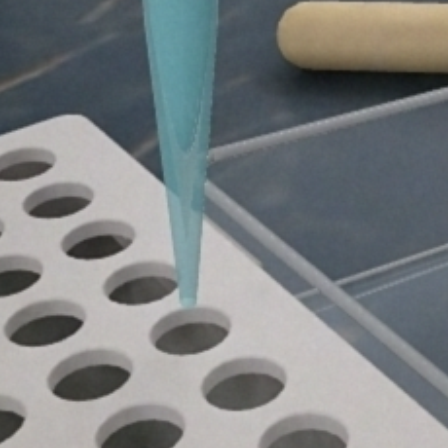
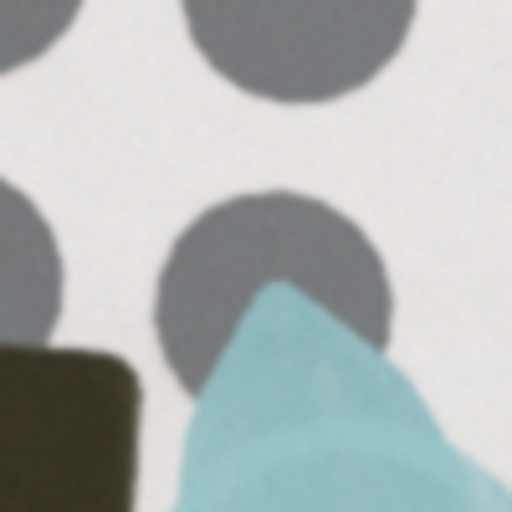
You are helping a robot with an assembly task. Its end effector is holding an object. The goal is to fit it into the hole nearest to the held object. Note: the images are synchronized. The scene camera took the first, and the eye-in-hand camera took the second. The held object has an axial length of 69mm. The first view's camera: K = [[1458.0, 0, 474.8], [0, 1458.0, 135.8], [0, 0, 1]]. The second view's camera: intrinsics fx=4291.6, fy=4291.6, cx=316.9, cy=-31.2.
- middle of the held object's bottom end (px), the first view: (188, 302)
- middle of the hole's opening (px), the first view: (190, 329)
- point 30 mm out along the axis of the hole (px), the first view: (147, 55)
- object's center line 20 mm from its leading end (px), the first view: (183, 128)
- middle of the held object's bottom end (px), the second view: (279, 307)
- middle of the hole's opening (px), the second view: (271, 310)
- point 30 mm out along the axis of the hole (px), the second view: (237, 314)
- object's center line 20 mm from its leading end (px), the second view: (297, 393)
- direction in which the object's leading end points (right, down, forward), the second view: [-0.03, -0.04, 1.00]
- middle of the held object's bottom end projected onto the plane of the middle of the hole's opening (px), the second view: (281, 307)
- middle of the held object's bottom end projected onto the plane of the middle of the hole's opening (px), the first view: (192, 327)
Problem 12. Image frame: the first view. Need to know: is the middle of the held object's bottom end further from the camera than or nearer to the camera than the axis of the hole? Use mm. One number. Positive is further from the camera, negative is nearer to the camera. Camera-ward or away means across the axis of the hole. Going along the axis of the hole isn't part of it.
0.2
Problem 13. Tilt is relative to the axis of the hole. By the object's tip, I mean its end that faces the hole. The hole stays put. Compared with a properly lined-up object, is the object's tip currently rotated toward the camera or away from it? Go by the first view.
The tip is rotated 4° away from the camera.
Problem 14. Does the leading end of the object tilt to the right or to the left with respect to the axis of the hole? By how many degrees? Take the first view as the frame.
6° left
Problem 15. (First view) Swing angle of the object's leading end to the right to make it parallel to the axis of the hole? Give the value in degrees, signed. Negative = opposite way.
6
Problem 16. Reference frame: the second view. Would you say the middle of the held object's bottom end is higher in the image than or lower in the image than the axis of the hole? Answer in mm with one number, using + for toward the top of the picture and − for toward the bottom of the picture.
0.1
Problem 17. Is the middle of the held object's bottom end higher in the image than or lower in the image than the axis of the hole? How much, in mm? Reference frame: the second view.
0.1 mm higher
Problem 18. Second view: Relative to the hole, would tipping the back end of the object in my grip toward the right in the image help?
No
